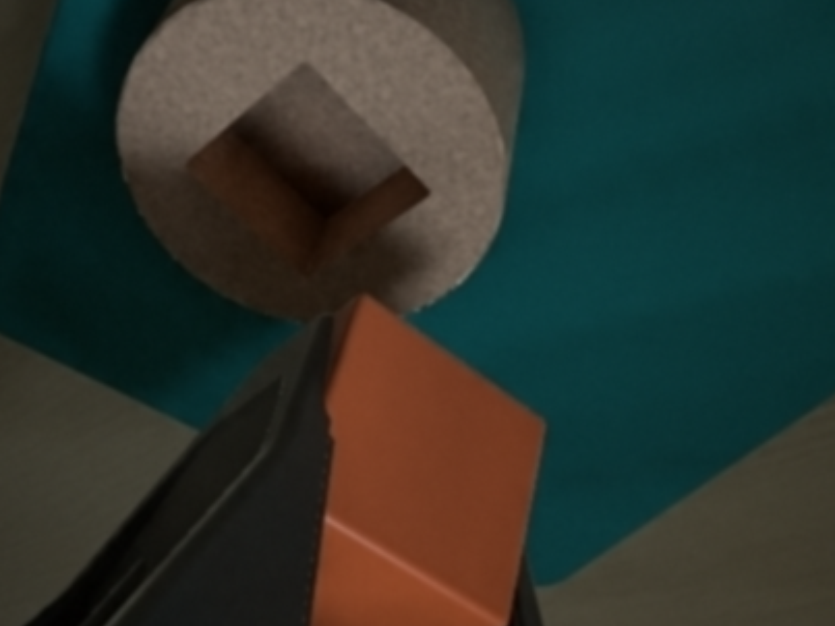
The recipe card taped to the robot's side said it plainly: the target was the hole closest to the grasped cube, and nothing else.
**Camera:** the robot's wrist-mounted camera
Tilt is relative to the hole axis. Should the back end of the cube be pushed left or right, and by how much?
Right, 2°
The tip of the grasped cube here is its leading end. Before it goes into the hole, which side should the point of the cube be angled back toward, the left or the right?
It should be angled back toward the left.
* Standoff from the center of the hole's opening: 51 mm
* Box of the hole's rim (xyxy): [182, 58, 433, 278]
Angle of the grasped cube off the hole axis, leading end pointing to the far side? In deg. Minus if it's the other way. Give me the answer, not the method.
-6
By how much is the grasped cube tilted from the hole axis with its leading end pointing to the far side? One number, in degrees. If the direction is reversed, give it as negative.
-6
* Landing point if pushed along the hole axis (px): [437, 180]
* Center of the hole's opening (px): [305, 179]
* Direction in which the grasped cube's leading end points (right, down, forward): [0.28, -0.78, 0.56]
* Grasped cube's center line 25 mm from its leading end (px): [335, 568]
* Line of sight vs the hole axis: 37°
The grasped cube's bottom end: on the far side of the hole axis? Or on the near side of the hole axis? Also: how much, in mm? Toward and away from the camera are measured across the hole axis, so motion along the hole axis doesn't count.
Near side, 7 mm
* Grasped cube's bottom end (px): [385, 404]
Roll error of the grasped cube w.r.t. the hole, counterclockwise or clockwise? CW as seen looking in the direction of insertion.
Counterclockwise
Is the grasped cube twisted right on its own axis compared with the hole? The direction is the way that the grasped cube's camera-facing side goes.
No
